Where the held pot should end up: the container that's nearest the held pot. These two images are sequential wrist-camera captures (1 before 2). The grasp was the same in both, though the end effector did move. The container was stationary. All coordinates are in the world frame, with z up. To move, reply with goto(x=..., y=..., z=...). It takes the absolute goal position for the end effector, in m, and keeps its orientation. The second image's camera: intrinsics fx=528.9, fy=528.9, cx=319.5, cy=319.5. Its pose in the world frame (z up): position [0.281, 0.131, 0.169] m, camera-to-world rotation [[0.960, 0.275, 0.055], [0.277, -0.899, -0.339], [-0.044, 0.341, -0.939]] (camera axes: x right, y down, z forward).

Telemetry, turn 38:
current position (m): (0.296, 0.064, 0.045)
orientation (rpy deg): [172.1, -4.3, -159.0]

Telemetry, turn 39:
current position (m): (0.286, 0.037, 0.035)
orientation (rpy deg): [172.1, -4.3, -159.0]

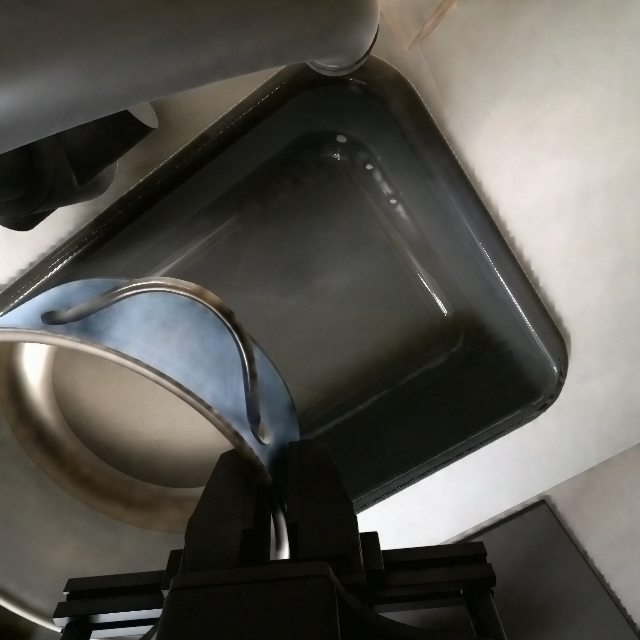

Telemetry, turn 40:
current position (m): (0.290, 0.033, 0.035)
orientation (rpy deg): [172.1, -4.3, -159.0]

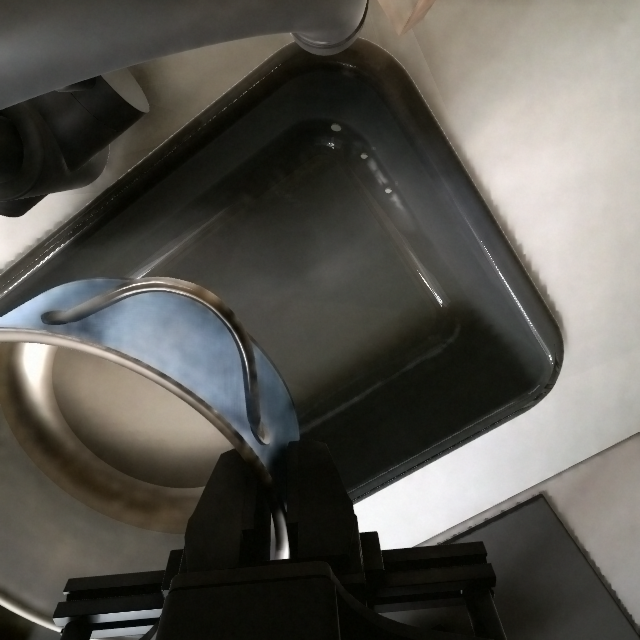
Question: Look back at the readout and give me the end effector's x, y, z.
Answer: (0.290, 0.033, 0.035)
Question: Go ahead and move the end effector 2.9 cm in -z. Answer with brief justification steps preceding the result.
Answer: Now at (0.290, 0.033, 0.035)
Move by (0.000, 0.000, -0.029)
x: 0.290 + 0.000 = 0.290
y: 0.033 + 0.000 = 0.033
z: 0.035 - 0.029 = 0.006
So: goto(x=0.290, y=0.033, z=0.006)
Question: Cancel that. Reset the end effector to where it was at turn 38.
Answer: goto(x=0.296, y=0.064, z=0.045)
